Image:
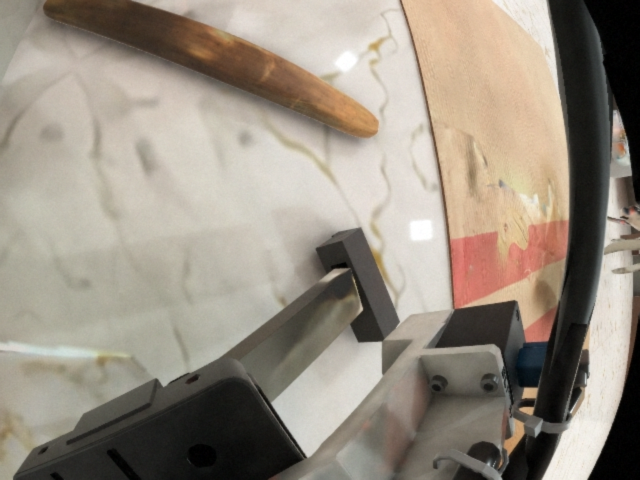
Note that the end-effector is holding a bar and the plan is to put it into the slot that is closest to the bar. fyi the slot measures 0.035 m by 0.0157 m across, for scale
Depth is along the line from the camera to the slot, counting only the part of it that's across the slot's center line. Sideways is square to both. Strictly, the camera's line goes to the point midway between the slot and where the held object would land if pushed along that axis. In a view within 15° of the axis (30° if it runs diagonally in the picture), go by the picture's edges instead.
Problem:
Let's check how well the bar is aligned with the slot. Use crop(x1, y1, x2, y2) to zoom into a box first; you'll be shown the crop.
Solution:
crop(220, 200, 470, 450)
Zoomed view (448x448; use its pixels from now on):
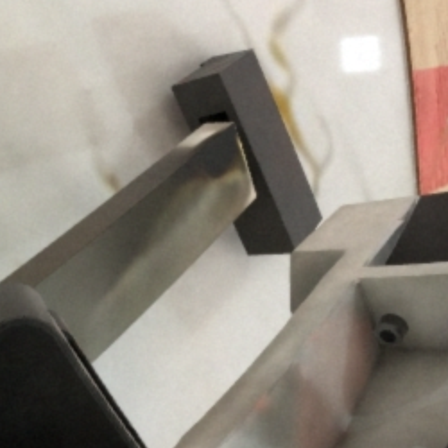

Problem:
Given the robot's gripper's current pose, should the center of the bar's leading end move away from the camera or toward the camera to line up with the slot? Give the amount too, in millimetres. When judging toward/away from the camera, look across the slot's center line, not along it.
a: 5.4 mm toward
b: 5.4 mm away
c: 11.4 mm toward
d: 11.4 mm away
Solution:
d

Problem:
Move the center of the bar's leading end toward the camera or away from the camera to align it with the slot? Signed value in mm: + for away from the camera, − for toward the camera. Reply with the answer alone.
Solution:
11.4

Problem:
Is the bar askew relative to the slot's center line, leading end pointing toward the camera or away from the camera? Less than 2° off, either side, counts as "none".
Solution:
none

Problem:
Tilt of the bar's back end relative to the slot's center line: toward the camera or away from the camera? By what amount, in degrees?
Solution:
away, 1°

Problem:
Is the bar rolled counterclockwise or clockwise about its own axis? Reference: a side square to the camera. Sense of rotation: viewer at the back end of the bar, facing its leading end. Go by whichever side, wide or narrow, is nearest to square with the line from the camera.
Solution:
clockwise

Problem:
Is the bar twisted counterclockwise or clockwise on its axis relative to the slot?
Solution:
clockwise

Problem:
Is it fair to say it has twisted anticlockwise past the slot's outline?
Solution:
No

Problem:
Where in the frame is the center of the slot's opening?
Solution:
(227, 150)

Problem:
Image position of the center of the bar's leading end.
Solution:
(231, 159)

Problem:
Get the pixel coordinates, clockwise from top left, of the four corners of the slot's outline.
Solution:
(197, 117), (225, 111), (256, 183), (228, 186)

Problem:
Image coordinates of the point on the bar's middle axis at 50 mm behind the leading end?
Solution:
(156, 228)

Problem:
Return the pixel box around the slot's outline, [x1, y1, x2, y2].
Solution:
[197, 111, 256, 186]

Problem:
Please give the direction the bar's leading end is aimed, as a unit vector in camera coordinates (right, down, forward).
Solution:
[0.58, -0.37, 0.72]

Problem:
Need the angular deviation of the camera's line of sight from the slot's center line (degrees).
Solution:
43°

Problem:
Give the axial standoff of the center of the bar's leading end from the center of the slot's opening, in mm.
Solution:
14.0 mm

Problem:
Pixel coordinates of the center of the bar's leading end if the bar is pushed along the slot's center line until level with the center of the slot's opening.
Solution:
(248, 144)
